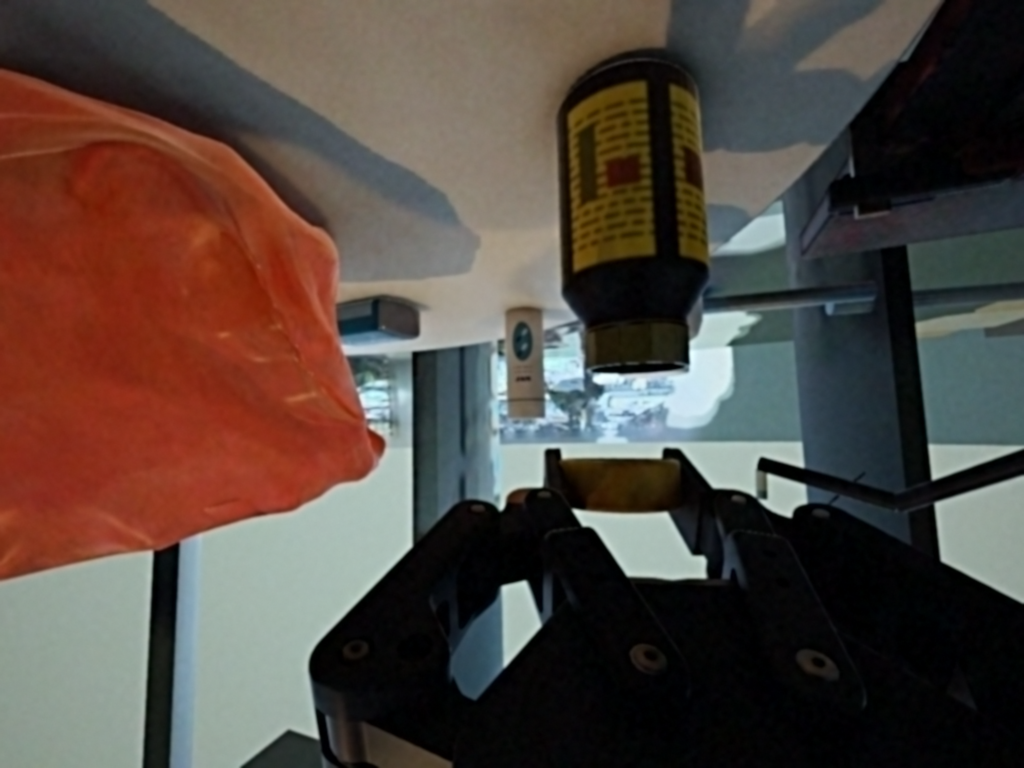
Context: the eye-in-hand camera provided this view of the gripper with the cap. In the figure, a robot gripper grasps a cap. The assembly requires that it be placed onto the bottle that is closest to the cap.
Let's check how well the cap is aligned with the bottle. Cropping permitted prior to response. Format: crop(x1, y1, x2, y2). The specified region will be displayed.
crop(540, 310, 780, 550)
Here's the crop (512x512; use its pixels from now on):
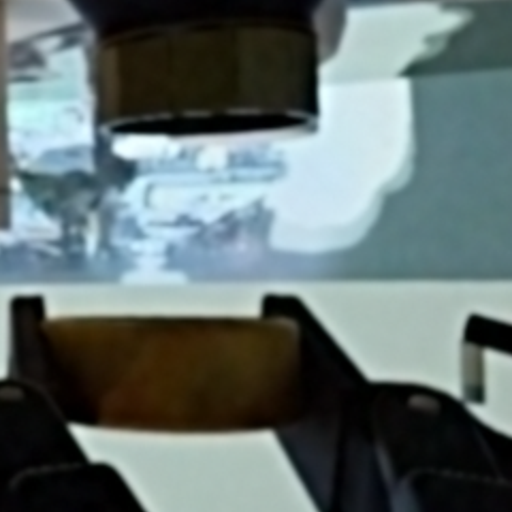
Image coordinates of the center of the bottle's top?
[206, 127]
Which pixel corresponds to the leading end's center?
[163, 316]
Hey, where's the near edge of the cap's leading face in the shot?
[160, 320]
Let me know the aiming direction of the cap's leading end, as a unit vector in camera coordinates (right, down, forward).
[0.01, -0.99, 0.15]
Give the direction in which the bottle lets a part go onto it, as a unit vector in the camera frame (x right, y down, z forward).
[-0.02, -1.00, 0.09]
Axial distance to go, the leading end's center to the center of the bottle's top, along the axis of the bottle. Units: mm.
31.4 mm
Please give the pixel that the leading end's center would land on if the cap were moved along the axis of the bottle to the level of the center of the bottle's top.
[155, 129]
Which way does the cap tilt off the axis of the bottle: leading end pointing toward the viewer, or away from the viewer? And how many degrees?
4° away
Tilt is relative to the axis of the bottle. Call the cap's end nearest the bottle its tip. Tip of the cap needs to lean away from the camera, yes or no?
No
